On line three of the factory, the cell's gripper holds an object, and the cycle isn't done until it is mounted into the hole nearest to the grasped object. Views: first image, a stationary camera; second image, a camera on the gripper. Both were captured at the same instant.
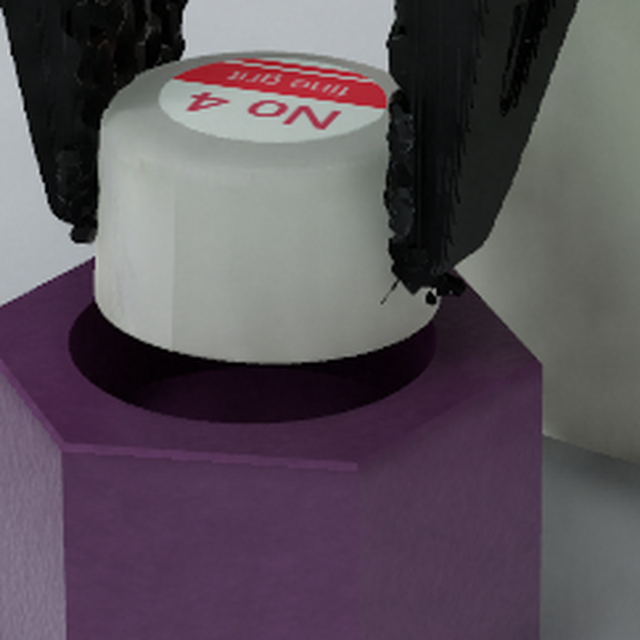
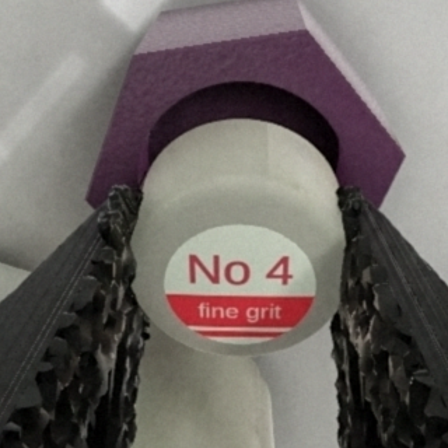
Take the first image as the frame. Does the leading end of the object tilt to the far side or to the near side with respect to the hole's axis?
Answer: Near side
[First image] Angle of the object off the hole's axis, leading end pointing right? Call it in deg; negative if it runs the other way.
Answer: -1
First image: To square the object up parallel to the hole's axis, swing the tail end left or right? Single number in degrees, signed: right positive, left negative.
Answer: -1
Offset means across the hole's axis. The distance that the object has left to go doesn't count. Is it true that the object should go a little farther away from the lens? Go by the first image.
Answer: No
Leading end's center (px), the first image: (267, 296)
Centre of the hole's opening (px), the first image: (252, 339)
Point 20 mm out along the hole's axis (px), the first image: (250, 132)
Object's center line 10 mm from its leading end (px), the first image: (269, 191)
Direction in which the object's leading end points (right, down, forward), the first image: [-0.03, 0.92, 0.40]
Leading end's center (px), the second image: (241, 209)
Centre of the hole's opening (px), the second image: (242, 181)
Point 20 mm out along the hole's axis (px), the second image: (240, 248)
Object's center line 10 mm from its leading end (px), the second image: (239, 246)
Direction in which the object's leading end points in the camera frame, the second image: [-0.02, -0.34, 0.94]
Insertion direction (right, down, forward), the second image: [-0.02, -0.28, 0.96]
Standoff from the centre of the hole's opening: 2.6 mm
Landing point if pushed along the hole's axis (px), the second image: (241, 201)
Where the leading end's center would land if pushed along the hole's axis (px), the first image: (267, 323)
